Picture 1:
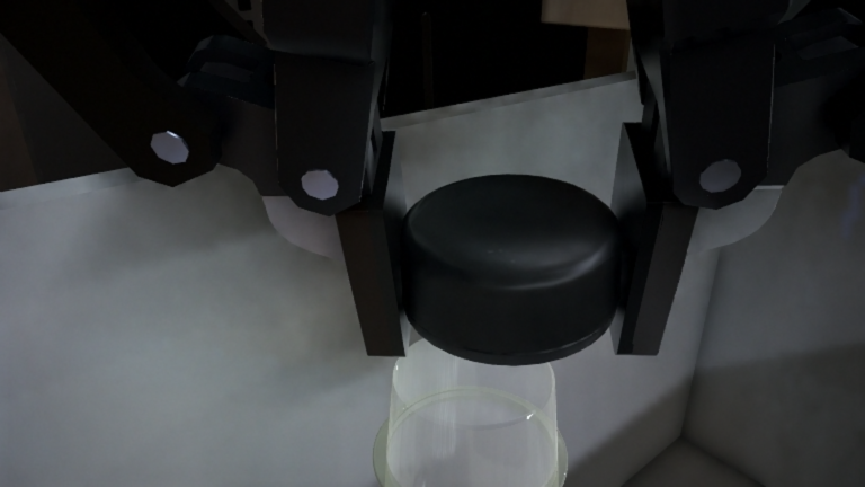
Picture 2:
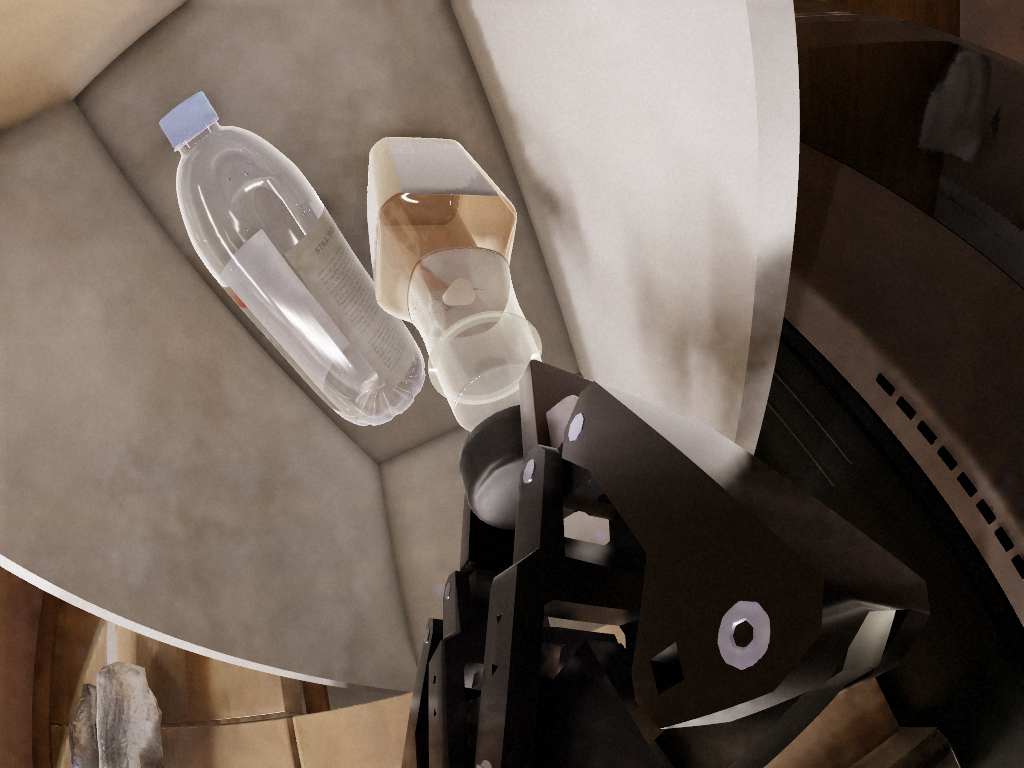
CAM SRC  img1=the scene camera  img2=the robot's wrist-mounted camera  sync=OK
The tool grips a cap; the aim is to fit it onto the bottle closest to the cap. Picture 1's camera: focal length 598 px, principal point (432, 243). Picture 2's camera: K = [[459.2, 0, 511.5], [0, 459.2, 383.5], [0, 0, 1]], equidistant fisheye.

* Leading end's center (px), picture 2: (524, 451)
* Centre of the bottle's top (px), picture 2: (503, 402)
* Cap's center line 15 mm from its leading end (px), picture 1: (507, 224)
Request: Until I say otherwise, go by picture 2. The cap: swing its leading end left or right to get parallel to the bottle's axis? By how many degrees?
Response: Left, 4 degrees
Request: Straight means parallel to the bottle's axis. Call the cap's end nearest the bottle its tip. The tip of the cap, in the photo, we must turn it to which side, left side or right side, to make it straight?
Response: left
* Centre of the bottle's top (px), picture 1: (473, 370)
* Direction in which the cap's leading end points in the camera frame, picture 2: [-0.20, -0.62, 0.76]
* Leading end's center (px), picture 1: (507, 292)
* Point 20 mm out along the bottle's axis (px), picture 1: (475, 278)
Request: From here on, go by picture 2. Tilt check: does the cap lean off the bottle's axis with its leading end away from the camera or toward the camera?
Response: Away
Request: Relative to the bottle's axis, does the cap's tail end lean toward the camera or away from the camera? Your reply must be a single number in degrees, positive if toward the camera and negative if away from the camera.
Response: 6
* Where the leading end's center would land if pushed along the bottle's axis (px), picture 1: (504, 354)
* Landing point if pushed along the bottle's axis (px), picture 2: (511, 418)
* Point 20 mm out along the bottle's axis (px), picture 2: (523, 452)
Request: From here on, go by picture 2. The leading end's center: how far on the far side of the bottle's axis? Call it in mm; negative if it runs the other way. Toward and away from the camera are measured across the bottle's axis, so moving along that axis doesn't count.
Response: 8.2
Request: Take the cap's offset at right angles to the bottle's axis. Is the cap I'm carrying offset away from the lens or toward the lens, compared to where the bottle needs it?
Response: It's offset away from the lens.
